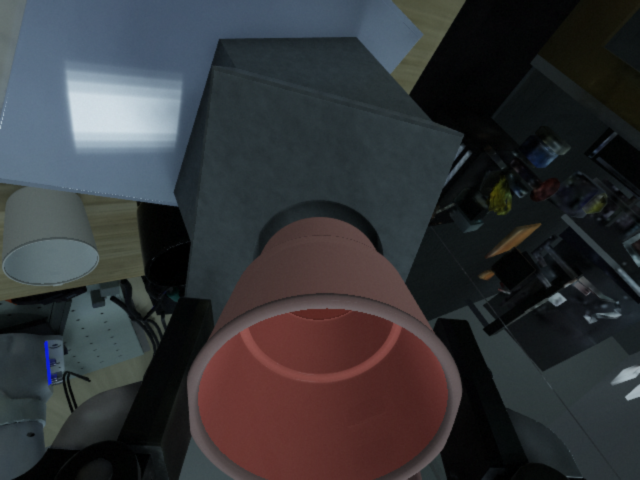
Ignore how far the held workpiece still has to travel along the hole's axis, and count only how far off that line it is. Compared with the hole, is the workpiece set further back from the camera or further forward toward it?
Further back
